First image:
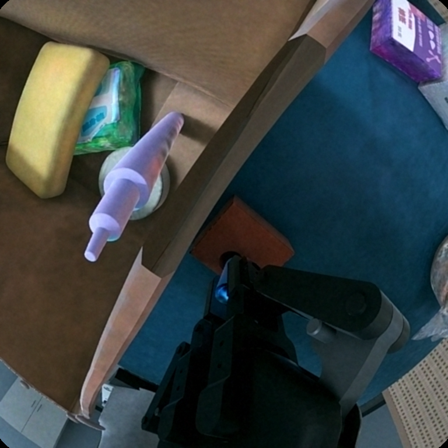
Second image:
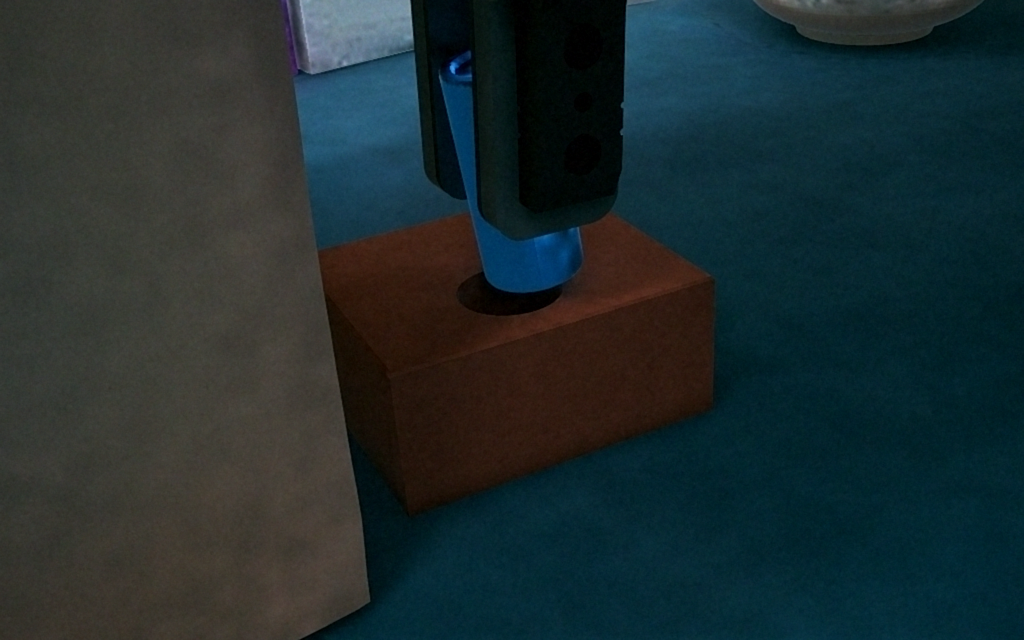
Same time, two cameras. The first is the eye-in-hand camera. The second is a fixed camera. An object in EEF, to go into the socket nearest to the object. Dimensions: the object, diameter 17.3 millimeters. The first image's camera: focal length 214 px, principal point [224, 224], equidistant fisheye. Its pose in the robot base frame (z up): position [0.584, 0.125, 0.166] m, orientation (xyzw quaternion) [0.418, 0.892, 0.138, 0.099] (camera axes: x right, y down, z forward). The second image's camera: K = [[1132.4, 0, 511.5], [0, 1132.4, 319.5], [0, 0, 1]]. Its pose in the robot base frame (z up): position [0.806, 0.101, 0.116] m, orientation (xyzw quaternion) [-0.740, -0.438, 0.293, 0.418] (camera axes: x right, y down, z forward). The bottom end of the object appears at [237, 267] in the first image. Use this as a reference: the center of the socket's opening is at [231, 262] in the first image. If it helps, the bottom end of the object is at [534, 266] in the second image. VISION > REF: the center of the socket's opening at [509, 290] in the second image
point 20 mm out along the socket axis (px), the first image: [230, 276]
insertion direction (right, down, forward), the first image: [0.06, -0.33, 0.94]
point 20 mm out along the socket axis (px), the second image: [501, 181]
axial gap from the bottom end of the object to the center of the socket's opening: 2.7 mm
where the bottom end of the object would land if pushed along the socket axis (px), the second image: [535, 280]
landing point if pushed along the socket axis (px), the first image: [237, 265]
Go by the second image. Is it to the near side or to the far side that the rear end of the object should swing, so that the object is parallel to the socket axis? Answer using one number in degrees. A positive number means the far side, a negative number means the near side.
+4.2
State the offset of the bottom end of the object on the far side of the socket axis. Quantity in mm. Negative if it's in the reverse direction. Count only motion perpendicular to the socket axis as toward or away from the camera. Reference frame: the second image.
+3.0
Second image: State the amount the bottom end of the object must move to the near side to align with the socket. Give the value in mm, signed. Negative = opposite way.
+3.0
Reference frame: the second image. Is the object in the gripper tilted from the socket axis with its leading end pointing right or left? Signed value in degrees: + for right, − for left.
+6.8
